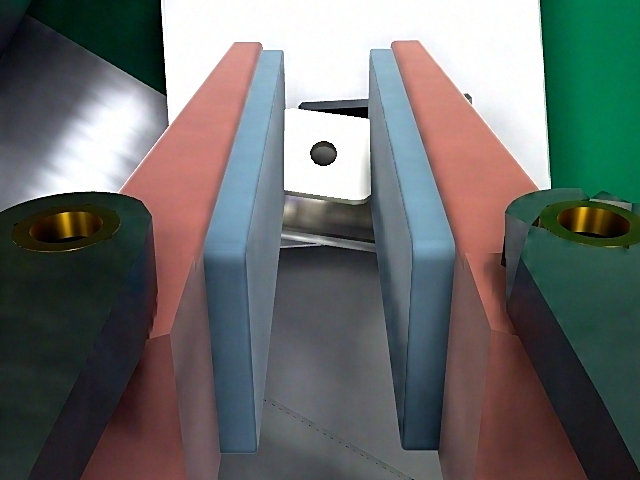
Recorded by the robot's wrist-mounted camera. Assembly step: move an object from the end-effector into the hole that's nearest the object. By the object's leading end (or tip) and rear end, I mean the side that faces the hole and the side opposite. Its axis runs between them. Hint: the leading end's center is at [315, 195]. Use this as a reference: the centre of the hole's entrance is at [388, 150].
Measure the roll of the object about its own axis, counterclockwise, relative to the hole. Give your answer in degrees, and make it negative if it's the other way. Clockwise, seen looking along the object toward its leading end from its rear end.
-13

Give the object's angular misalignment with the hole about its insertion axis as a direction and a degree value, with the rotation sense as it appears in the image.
clockwise 13 deg

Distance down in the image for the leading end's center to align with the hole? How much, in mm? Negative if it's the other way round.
-7.7

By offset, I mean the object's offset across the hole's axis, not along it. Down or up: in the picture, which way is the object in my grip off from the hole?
down

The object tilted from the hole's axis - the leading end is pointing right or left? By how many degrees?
right, 3°

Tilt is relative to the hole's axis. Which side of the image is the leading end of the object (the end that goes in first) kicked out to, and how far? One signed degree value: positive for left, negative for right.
-3°

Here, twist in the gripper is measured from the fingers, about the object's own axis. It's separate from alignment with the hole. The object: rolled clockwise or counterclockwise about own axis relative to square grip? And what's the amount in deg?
clockwise, 9°

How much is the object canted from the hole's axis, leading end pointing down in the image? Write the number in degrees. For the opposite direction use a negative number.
16

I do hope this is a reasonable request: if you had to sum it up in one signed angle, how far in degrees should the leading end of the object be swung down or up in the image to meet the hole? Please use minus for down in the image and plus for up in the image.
+16°

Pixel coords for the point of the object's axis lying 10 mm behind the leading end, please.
[314, 171]

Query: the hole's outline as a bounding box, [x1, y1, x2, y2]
[298, 93, 477, 208]

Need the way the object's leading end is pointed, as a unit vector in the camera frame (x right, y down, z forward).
[0.01, 0.28, 0.96]

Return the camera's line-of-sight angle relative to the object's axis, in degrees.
20°

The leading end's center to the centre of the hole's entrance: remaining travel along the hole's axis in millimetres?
Can't tell exactly when looking along the axis: probably 3 to 16 mm. A look from the side would help.

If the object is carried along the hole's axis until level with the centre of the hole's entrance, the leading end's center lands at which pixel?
[314, 197]

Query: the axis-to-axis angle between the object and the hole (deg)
17°
